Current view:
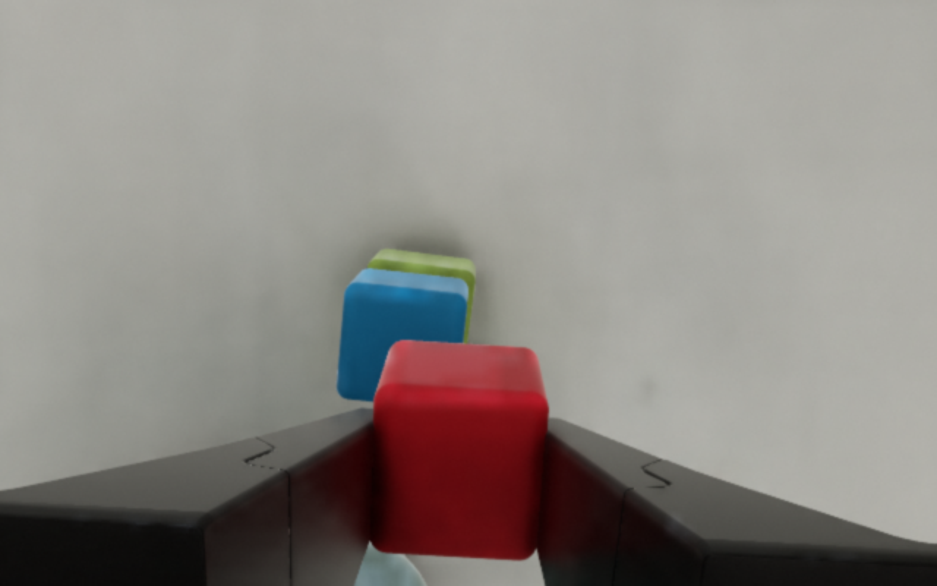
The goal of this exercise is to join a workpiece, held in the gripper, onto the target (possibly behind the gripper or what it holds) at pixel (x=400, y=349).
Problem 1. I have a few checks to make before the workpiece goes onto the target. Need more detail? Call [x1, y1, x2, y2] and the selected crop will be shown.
[270, 136, 720, 586]
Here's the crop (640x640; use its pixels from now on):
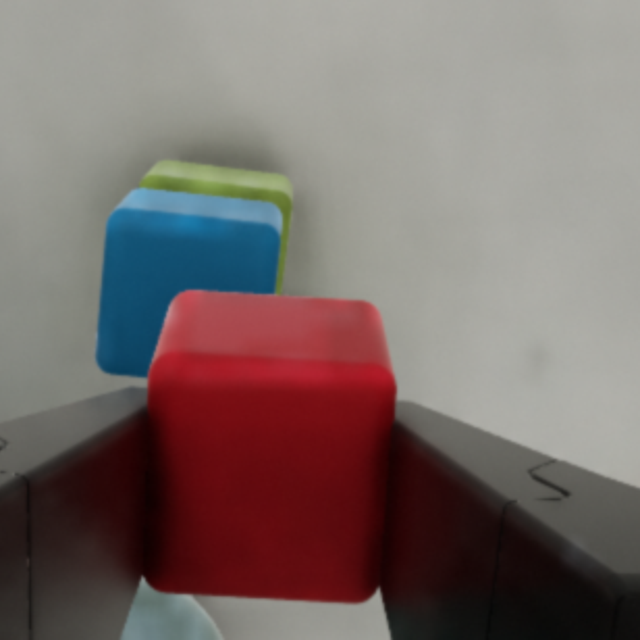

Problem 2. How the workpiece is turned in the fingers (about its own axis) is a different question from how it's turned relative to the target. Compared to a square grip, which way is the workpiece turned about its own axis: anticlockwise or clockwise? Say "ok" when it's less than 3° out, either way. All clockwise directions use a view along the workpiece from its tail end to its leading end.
ok

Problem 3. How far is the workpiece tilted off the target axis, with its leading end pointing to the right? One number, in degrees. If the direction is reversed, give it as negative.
0

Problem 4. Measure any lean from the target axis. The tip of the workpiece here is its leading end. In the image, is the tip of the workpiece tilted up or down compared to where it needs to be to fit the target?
up

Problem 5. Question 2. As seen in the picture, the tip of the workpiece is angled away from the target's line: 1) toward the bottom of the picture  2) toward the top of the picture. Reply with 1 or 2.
2

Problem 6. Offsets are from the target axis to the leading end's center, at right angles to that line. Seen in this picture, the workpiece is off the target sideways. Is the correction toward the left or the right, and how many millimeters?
Toward the left, 13.4 mm

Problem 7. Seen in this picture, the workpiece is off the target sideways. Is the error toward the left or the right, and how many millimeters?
Toward the right, 13.4 mm

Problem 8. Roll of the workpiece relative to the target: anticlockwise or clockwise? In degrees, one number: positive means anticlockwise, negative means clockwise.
3

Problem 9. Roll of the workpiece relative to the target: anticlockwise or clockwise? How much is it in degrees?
3° anticlockwise

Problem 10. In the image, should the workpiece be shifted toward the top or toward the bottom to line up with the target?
Toward the top

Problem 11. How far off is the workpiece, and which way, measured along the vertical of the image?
2.6 mm toward the bottom

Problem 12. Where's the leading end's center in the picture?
(270, 394)

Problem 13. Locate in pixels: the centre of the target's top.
(185, 303)

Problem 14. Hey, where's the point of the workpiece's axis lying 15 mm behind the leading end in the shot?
(268, 445)

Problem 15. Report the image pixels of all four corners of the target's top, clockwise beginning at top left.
(109, 212), (278, 232), (260, 391), (94, 372)

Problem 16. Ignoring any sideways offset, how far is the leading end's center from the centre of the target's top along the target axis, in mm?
Unclear from nearly end-on: roughly 32 to 51 mm. A side view would settle it.

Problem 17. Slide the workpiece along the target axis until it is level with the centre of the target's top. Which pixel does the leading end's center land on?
(274, 320)

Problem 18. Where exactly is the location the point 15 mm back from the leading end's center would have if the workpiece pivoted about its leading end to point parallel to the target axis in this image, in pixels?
(268, 435)
